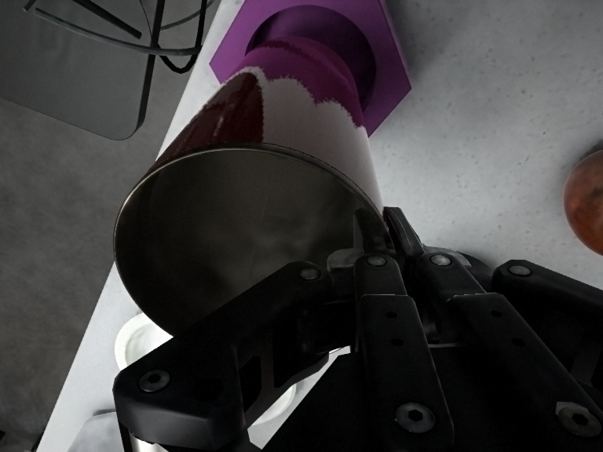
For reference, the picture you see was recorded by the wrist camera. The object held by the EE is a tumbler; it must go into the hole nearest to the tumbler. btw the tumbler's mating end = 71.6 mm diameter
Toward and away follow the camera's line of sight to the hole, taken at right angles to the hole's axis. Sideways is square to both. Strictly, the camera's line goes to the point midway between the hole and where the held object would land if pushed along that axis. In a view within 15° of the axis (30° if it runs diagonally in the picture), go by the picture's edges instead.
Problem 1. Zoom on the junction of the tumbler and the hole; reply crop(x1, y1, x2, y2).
crop(90, 0, 460, 370)
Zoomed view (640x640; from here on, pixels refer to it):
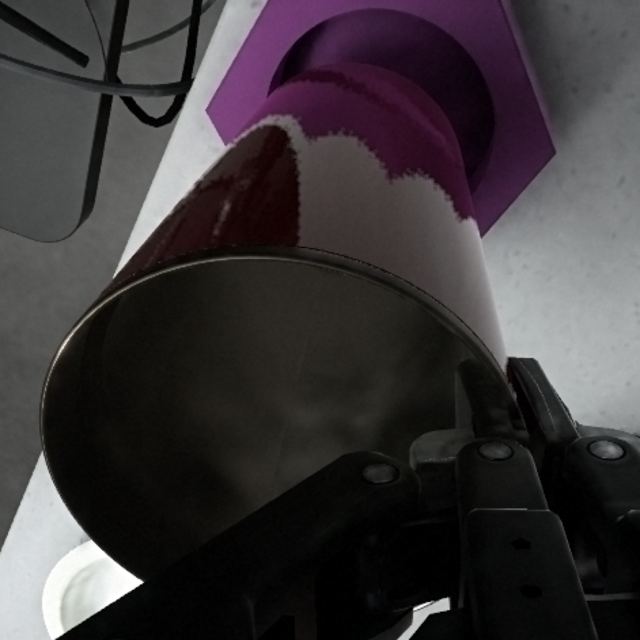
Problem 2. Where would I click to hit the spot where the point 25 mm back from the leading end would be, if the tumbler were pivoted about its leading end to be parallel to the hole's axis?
(338, 207)
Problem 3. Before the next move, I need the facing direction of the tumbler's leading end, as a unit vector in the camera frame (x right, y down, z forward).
[0.08, -0.58, 0.81]
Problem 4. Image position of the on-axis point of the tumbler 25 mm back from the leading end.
(344, 207)
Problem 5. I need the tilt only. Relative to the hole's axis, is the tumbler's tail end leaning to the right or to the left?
Right
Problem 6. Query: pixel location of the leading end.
(352, 175)
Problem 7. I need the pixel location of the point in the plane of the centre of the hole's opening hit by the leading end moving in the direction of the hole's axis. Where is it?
(358, 159)
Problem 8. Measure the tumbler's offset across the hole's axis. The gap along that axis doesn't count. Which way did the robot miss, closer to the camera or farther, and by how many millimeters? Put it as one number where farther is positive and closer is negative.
+11.0 mm
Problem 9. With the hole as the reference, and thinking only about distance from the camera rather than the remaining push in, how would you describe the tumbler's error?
Further from the camera than the target
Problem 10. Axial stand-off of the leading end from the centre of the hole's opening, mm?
13.5 mm
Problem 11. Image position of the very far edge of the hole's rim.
(339, 229)
